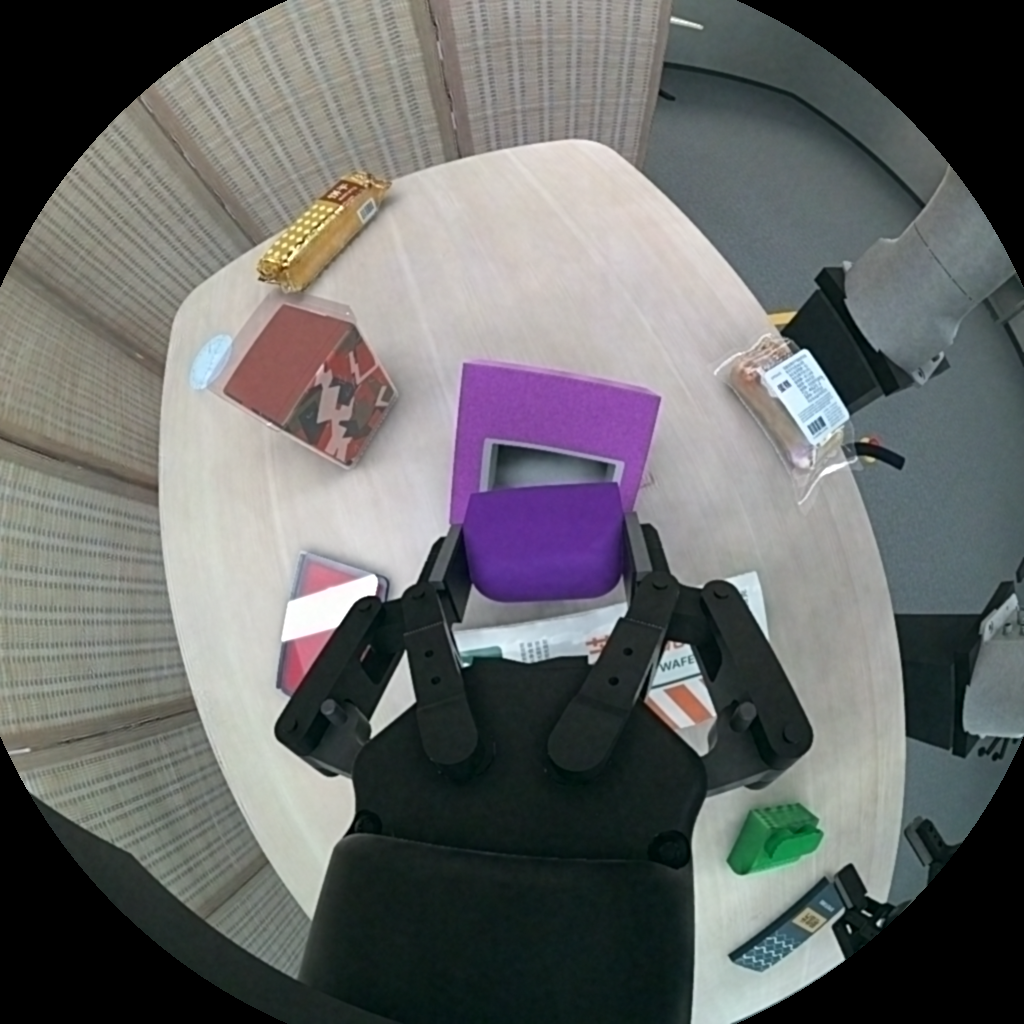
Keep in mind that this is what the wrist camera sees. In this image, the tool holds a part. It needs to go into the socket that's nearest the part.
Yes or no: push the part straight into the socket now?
No. Tilt the part's tail end 4 degrees left and 20 degrees to the near side, pivoting on its leading end. Twist it 15 degrees clockwise, as seen from its tail end. Then guide it straight in.
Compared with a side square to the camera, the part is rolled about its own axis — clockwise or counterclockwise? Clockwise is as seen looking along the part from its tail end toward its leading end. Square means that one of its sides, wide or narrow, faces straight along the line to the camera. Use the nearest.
counterclockwise
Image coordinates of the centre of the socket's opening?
(549,482)
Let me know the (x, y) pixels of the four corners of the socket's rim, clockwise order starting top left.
(492,441), (617,463), (602,521), (485,500)
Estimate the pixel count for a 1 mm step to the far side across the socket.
1.8
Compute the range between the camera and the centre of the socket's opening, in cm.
20.3 cm
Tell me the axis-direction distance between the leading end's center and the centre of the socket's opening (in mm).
37 mm
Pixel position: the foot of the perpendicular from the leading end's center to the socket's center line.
(546,511)
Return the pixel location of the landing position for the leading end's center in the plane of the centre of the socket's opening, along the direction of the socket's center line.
(550,481)
